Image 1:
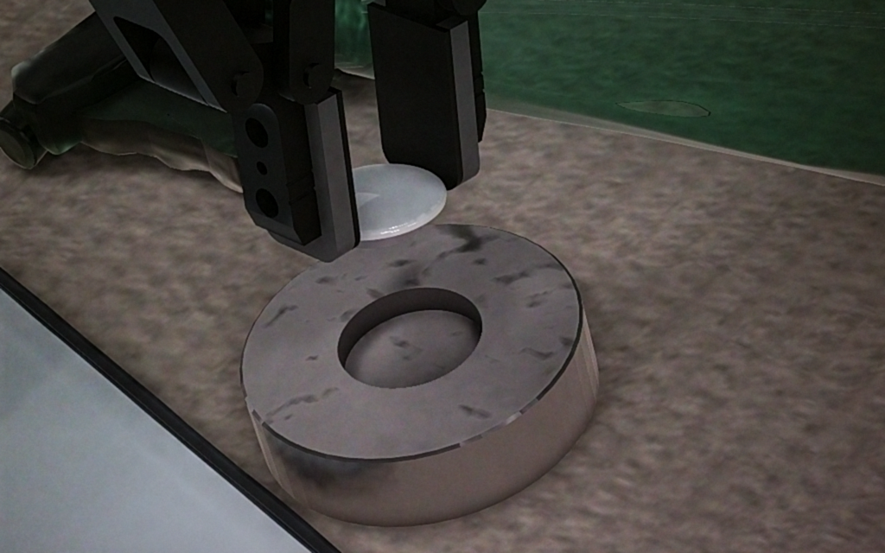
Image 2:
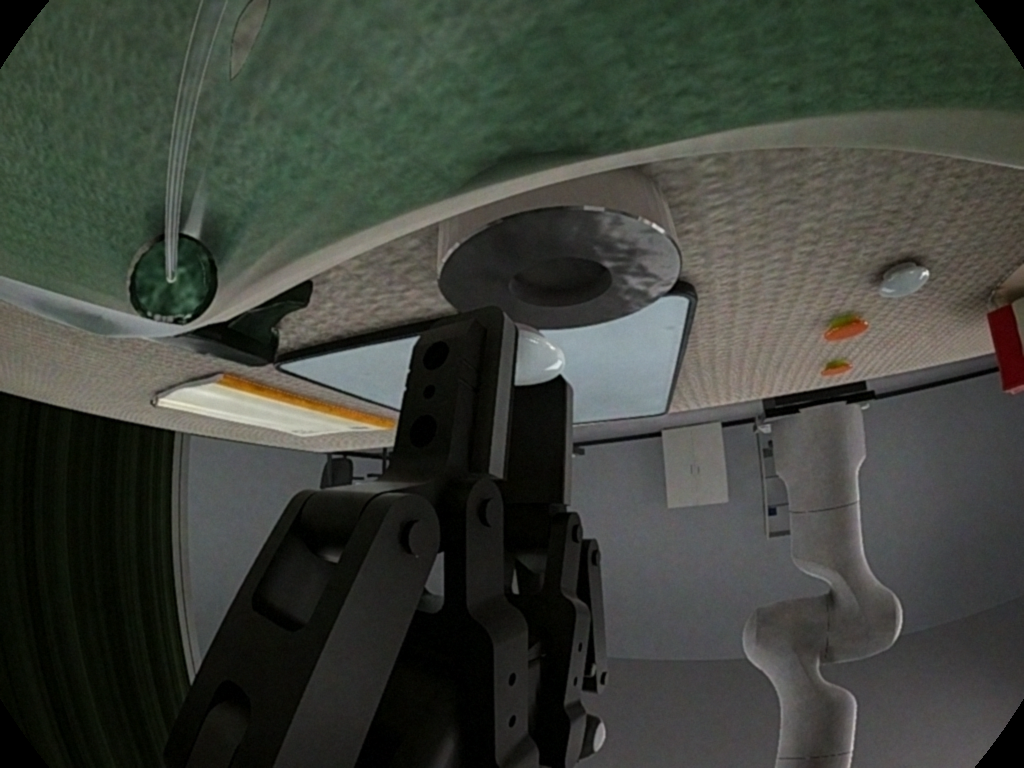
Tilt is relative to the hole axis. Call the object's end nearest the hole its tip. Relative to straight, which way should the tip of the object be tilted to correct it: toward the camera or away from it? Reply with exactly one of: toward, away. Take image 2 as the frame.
toward
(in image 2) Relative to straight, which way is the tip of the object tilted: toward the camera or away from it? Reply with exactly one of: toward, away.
away
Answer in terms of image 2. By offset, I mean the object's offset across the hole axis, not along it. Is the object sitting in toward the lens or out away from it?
in
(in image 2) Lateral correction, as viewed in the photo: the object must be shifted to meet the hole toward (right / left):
Right
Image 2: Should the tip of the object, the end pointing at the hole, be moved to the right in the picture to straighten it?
No
